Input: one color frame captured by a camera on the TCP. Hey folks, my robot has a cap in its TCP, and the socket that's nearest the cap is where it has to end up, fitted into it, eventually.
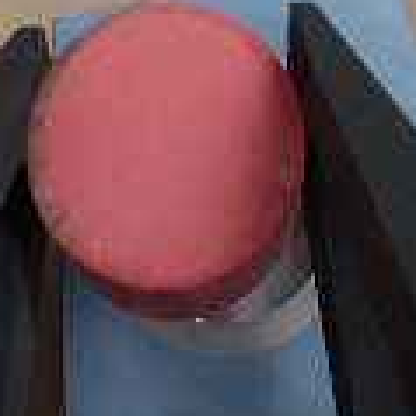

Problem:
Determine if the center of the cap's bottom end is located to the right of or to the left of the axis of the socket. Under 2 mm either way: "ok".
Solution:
Left
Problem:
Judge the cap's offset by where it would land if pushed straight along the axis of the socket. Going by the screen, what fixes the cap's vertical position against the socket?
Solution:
Bring it higher
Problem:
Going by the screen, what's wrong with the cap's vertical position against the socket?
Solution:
It's low
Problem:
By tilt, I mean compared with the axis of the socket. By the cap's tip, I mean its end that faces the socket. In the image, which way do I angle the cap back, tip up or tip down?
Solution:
Tip up
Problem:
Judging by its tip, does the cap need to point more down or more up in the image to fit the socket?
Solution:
up
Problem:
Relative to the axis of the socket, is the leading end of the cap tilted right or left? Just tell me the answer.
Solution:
Left
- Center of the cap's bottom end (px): [173, 170]
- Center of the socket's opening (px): [218, 184]
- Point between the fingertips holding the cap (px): [167, 47]
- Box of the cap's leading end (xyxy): [50, 52, 299, 321]
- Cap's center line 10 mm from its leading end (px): [167, 145]
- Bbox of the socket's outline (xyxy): [109, 71, 335, 323]
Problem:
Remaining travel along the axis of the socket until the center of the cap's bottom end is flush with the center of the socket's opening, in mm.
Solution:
Hard to tell from nearly end-on: roughly 7 to 20 mm. A look from the side would settle it.
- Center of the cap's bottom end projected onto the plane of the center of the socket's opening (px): [197, 192]
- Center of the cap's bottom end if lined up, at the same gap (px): [197, 161]
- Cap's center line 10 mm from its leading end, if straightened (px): [155, 152]
